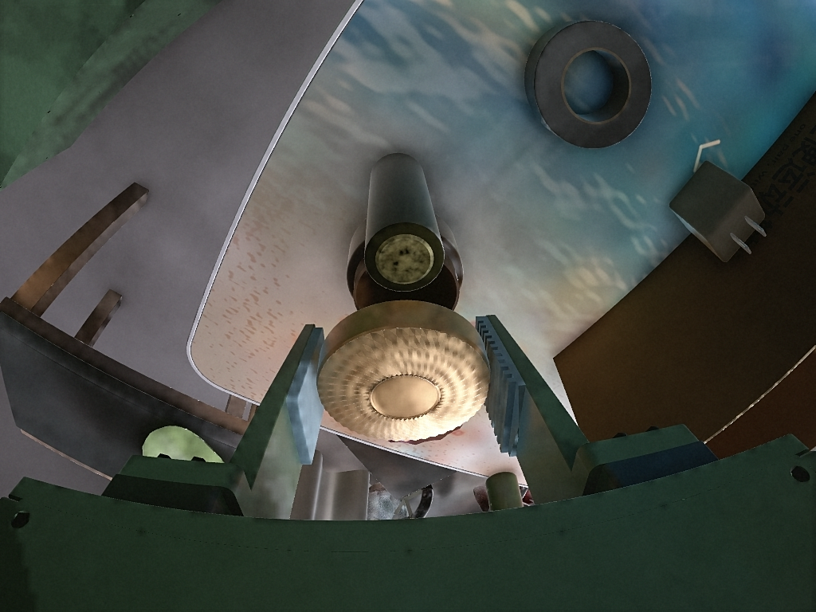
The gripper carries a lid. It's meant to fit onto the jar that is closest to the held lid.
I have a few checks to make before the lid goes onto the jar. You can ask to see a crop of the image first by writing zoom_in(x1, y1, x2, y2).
zoom_in(240, 150, 530, 440)
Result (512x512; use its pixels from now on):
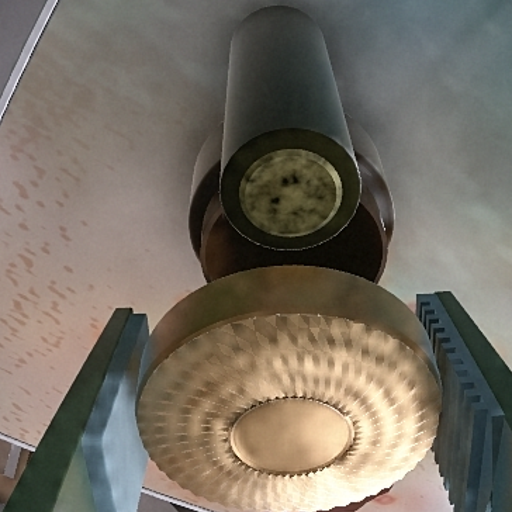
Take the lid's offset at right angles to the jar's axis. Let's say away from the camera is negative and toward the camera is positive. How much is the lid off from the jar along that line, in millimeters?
+8.2 mm
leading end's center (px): [287, 381]
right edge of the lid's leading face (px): [433, 370]
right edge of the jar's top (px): [388, 251]
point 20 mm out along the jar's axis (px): [299, 310]
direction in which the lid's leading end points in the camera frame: [-0.05, -0.61, 0.79]
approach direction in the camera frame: [-0.05, -0.61, 0.79]
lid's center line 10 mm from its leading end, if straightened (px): [290, 422]
